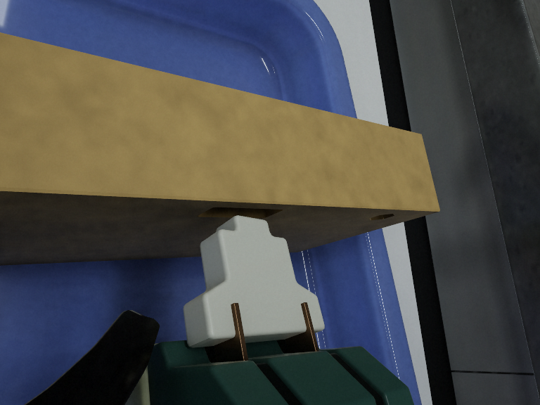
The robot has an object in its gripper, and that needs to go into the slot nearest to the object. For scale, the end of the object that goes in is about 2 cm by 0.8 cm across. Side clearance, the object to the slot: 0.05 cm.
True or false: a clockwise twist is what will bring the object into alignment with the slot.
False
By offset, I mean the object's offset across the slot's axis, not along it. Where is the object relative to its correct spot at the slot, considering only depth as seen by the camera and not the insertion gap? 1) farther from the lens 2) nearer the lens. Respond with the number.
2
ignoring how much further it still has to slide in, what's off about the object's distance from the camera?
it's too close
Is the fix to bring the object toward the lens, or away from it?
Away from the lens, 8.6 mm.
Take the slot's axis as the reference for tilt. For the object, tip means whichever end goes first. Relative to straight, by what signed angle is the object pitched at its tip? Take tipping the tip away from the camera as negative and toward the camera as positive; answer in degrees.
-12°
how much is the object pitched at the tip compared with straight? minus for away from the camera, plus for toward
-12°
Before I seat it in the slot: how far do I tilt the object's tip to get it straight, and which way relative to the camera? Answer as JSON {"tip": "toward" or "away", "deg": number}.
{"tip": "toward", "deg": 12}
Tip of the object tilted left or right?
Left
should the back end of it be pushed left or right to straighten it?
left
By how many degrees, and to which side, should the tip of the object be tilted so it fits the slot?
4° to the right
